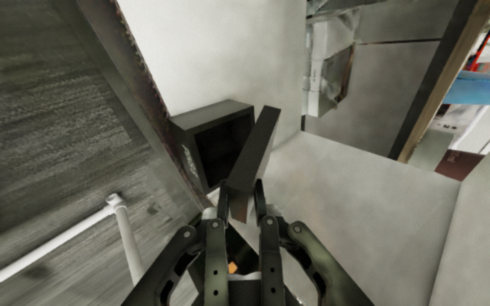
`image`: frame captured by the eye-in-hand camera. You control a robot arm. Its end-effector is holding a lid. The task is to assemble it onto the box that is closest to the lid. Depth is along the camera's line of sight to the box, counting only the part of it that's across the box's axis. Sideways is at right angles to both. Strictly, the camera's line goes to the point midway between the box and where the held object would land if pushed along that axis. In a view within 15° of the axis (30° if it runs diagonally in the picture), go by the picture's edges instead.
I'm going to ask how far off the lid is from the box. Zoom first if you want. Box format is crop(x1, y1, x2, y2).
crop(130, 60, 330, 260)
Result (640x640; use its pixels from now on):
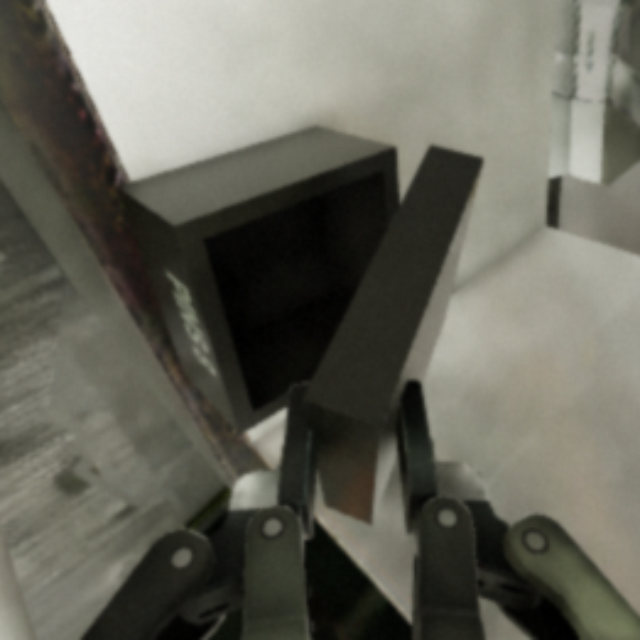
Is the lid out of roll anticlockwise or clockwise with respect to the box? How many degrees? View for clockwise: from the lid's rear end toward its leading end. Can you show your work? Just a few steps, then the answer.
Across its leading end, its midline runs from [316, 466] to [417, 241]
Matched to the box, that would run from [315, 447] to [413, 264]
So it's rolled about 15° anticlockwise
Answer: 15 deg anticlockwise
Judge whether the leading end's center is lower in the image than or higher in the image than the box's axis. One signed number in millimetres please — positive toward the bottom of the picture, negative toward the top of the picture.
3.3
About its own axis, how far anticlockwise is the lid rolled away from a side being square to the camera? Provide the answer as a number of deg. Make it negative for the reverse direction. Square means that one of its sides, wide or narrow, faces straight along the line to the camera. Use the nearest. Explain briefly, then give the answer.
Across its leading end, its midline runs from [316, 466] to [417, 241]
Square to the camera, that would run from [328, 471] to [417, 210]
So it's rolled about 29° clockwise
Answer: -29
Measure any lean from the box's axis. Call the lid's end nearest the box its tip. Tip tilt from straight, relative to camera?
29° toward the camera.
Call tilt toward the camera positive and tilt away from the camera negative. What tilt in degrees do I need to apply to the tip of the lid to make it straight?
-29°
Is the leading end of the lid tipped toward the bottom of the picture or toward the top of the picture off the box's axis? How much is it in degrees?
14 deg down
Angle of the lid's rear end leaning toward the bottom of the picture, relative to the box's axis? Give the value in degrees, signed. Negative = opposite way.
-14
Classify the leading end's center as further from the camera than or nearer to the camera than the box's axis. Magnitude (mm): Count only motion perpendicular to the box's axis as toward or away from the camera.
6.4 mm nearer
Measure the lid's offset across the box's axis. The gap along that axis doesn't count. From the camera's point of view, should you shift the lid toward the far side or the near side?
The far side
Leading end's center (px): [373, 338]
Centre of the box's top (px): [317, 292]
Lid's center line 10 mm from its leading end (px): [400, 347]
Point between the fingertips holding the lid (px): [356, 401]
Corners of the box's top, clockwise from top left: [172, 225], [397, 144], [407, 333], [239, 436]
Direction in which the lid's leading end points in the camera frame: [-0.93, -0.30, 0.20]
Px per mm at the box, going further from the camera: 1.7
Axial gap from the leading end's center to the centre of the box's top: 44.8 mm
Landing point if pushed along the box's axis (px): [303, 292]
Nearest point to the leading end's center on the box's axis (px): [388, 336]
